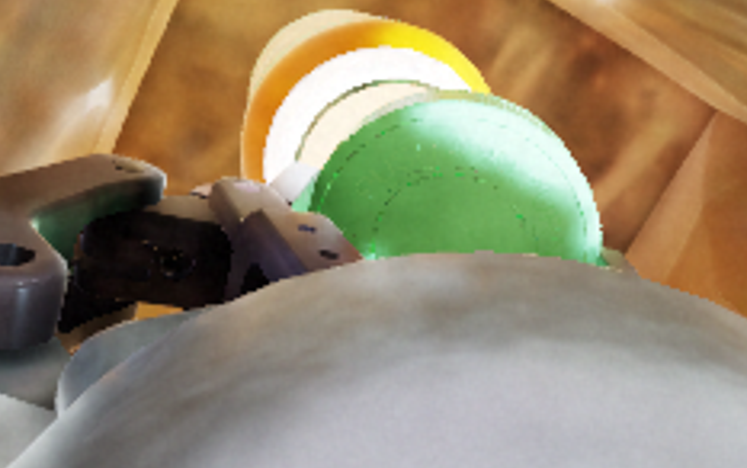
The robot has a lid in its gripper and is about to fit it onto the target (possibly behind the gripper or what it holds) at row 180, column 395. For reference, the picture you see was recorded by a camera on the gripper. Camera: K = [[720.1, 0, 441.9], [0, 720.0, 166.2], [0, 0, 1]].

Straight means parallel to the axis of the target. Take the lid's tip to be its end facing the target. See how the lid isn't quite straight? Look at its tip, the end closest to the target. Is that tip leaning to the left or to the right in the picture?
Right

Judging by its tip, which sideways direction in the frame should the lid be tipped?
Left

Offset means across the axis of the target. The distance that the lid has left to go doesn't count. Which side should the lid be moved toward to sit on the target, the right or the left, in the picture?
left

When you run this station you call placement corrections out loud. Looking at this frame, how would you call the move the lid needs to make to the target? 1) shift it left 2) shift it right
1

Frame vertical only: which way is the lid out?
Toward the bottom
